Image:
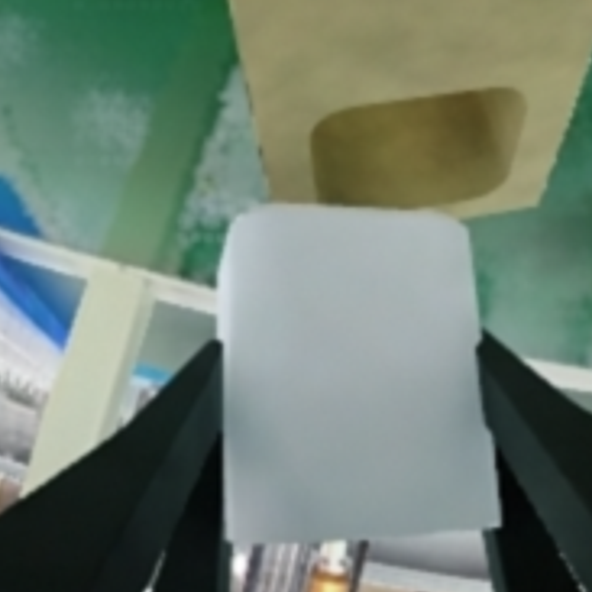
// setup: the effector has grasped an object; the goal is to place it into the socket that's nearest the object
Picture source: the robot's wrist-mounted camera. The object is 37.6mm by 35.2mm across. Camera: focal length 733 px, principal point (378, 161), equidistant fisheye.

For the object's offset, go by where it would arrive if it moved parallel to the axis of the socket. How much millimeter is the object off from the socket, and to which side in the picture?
17.3 mm to the left
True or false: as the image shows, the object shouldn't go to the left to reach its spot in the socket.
True
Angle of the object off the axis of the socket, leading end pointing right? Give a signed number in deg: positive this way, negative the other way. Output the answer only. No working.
+7.5
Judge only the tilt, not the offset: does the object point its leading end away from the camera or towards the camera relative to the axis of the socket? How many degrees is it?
towards, 5.3 deg
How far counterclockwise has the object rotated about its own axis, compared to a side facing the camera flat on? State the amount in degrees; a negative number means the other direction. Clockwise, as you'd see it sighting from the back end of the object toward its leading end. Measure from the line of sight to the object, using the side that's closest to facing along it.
-14.2
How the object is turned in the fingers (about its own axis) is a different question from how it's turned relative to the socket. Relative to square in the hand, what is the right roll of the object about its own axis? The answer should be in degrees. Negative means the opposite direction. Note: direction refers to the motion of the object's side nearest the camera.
+14.8
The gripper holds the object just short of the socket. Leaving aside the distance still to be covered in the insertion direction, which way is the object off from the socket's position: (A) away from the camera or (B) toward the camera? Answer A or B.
B
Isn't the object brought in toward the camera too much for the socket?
Yes
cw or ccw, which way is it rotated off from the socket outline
cw
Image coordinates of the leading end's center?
(336, 246)
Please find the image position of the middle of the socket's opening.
(418, 159)
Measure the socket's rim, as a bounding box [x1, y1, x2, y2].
[309, 88, 528, 218]
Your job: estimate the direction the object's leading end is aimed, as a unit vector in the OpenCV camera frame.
[-0.07, -0.88, 0.47]
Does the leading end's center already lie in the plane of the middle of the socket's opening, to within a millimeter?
no
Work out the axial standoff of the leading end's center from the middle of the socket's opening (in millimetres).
16.4 mm
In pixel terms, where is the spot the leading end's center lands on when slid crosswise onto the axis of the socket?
(438, 236)
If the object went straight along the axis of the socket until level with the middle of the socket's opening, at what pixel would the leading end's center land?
(321, 165)
